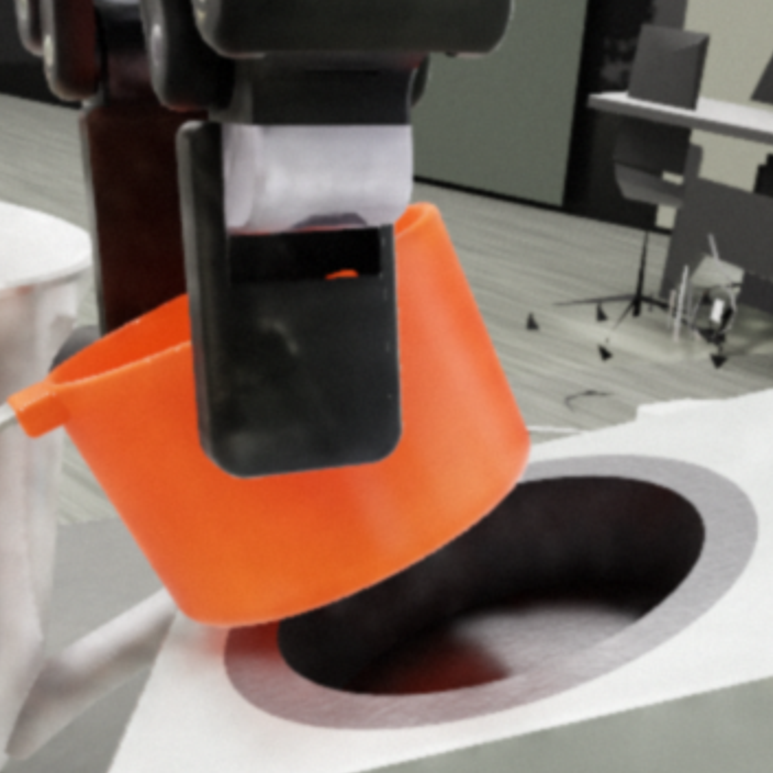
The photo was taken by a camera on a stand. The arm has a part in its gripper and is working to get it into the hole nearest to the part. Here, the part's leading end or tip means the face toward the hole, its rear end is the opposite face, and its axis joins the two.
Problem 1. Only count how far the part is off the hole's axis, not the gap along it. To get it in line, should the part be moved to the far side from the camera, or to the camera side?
To the camera side, 13 mm.
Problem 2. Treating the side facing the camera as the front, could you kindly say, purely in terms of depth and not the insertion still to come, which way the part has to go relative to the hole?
Toward the front
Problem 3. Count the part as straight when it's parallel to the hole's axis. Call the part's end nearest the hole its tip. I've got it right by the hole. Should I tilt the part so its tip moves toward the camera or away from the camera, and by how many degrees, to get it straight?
Tip away from the camera, 6°
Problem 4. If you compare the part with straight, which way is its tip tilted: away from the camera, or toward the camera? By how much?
Toward the camera, 6 degrees
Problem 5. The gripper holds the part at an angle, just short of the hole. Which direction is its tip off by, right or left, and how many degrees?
Right, 8 degrees
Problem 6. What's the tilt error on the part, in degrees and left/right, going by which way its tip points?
8° right
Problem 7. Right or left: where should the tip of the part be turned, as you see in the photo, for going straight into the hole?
left
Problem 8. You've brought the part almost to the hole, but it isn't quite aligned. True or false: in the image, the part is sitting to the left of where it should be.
True
